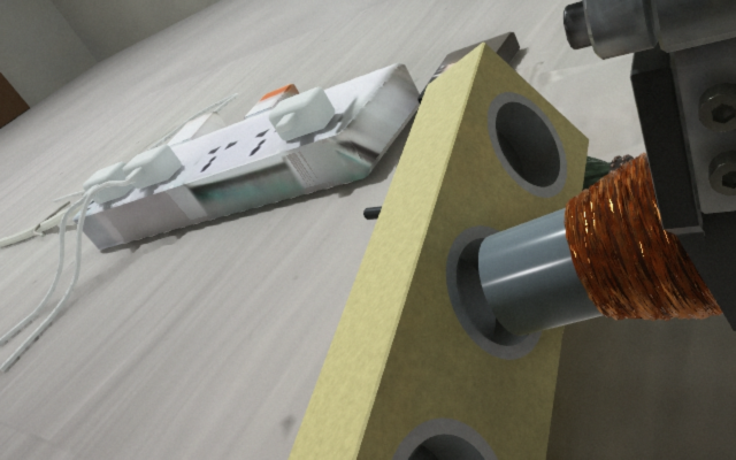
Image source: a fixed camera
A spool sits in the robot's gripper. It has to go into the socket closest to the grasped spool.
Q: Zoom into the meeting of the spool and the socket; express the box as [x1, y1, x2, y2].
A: [410, 150, 700, 440]
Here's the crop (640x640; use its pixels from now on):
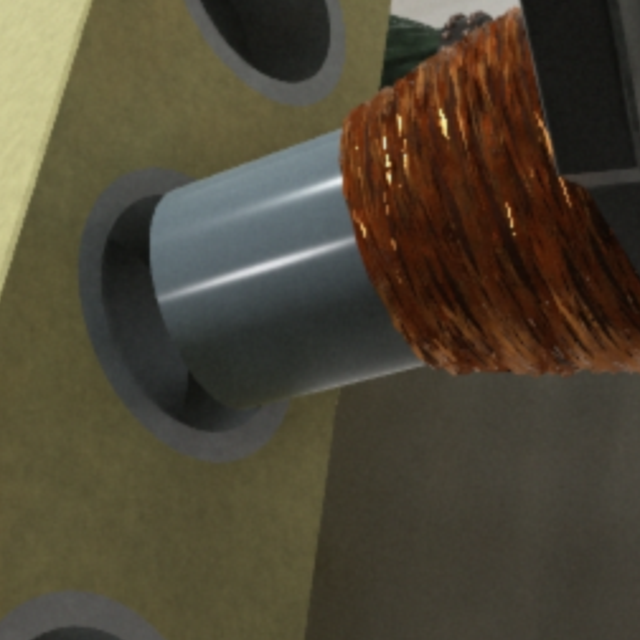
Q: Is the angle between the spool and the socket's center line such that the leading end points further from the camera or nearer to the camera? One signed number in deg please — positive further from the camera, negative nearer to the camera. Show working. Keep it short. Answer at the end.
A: Leading end at (213, 297)
30 mm back along its center line: (487, 214)
If it were straight, that would be at (454, 210)
The difference has a component of 35.6 px further from the camera
At about 5.48 px/mm, that's 35.6 / 5.48 = 6.5 mm
Its rear end leans asin(6.5 / 30) = 13° that way, so its leading end points nearer to the camera
Final answer: -13
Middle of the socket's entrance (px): (192, 310)
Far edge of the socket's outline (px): (263, 284)
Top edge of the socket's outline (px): (147, 196)
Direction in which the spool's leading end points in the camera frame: [-0.74, 0.32, 0.59]
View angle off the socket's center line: 50 degrees
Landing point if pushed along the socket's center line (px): (189, 305)
